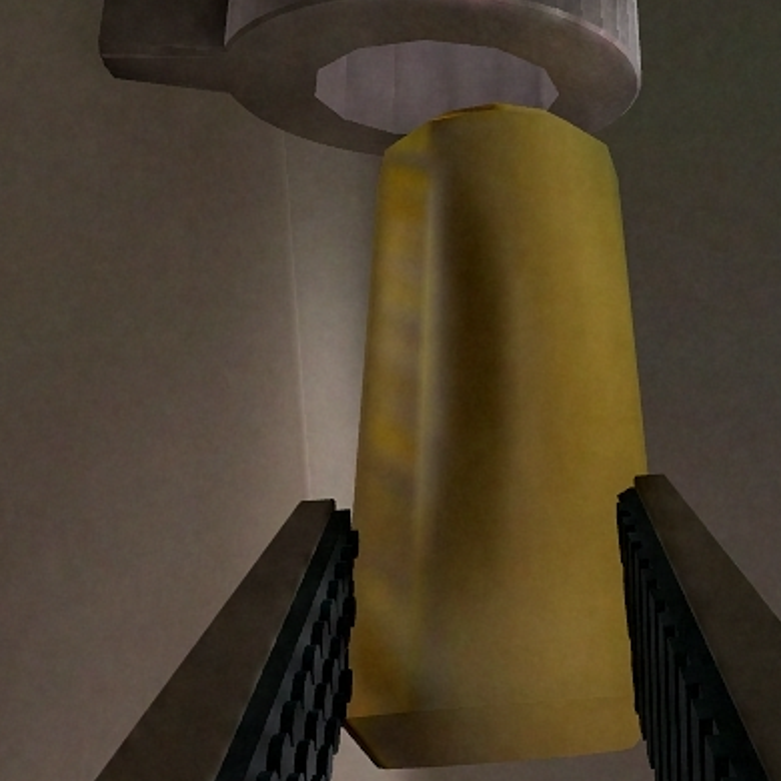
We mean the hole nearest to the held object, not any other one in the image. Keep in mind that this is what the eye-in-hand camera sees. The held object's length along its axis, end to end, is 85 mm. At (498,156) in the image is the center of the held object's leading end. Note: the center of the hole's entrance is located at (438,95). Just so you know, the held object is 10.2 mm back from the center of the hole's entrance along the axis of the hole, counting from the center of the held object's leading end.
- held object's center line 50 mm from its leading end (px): (502,454)
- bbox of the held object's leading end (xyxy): [402, 98, 593, 204]
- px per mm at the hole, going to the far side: 2.3
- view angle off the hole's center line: 67°
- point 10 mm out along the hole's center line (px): (437,150)
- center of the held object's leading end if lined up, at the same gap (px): (437,151)
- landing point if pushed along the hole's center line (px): (498,101)

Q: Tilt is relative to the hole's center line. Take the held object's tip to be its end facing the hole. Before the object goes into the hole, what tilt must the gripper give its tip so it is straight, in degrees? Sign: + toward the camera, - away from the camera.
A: +15°

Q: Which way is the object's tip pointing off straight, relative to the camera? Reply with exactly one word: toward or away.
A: away

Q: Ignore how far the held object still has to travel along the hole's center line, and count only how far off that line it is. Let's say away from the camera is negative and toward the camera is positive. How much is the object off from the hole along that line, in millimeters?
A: -2 mm

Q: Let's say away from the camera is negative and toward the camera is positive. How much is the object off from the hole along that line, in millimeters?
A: -2 mm

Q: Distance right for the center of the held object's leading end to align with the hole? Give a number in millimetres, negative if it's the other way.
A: -10

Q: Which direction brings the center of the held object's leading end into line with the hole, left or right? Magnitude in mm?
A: left, 10 mm
